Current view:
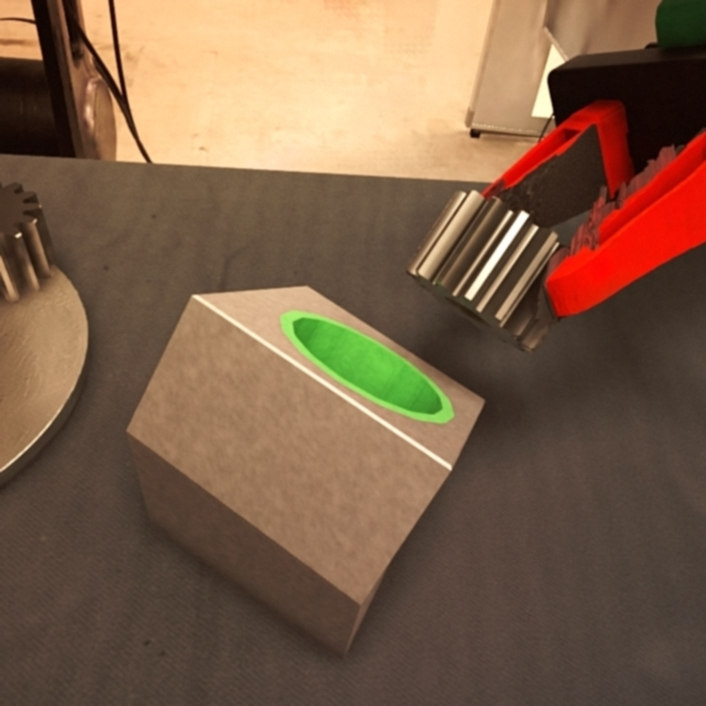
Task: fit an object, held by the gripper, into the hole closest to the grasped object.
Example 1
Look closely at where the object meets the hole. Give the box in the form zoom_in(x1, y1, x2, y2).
zoom_in(170, 120, 610, 560)
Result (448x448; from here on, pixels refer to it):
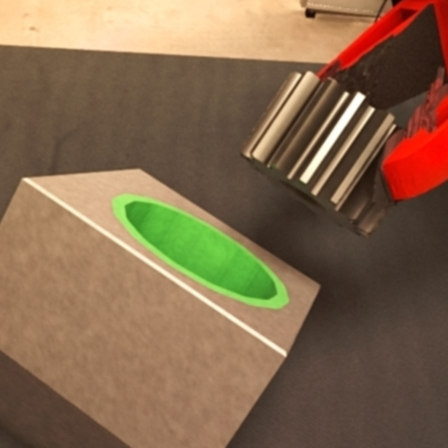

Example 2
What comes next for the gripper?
Swing the object's back end 3° left and 13° towards the camera, pivoting on its leading end. Move the object 15.4 mm left and 20.7 mm towards the camera. Then guide it straight in.

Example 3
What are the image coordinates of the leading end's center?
(302, 195)

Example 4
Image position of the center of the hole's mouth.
(202, 247)

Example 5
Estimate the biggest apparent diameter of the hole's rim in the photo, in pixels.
176 px

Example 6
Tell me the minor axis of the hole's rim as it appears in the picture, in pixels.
48 px

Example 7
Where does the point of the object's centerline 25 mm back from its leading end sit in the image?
(354, 118)

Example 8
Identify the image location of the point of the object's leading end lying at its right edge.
(368, 239)

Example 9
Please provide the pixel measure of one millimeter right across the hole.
4.0

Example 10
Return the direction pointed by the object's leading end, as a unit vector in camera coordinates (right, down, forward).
[-0.56, 0.83, 0.04]

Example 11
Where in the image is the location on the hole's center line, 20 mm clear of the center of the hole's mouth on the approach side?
(242, 179)

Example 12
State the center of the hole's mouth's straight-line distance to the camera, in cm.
16.2 cm

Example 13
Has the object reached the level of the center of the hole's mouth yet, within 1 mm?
No

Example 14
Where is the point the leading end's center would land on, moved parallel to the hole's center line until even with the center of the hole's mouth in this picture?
(261, 260)
